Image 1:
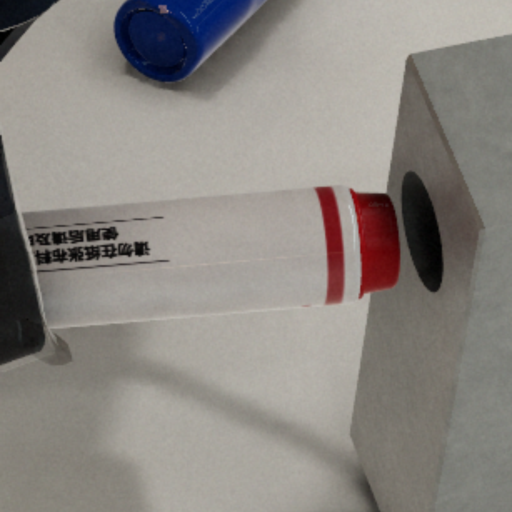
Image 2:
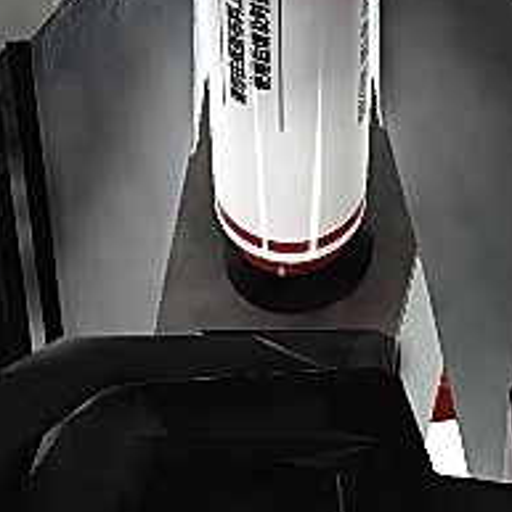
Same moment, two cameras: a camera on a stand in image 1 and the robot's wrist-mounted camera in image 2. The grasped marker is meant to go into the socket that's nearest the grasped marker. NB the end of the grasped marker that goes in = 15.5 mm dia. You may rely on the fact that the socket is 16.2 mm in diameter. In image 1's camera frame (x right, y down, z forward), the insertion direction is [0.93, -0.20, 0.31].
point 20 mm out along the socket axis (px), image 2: (266, 145)
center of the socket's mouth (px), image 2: (298, 248)
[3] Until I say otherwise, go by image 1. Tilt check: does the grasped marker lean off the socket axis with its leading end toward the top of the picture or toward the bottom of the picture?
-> down
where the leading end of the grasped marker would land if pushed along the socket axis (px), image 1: (422, 232)
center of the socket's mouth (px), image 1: (421, 231)
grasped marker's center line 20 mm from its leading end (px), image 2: (289, 125)
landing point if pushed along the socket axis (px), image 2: (295, 249)
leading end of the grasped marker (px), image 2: (289, 229)
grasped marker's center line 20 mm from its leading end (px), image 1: (240, 251)
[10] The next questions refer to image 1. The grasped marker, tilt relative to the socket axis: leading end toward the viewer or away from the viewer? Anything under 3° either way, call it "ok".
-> toward
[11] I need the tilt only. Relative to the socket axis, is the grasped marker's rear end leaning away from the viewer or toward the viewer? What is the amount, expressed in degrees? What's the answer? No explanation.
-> 6° away
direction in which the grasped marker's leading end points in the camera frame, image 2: [0.03, 0.54, 0.84]
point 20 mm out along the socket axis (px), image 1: (275, 262)
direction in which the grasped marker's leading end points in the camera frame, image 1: [0.97, -0.08, 0.22]
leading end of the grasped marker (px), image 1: (392, 238)
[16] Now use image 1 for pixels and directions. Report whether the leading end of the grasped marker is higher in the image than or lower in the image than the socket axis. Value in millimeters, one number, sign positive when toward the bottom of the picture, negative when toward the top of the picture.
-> 0.1
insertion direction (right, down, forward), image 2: [0.19, 0.55, 0.81]
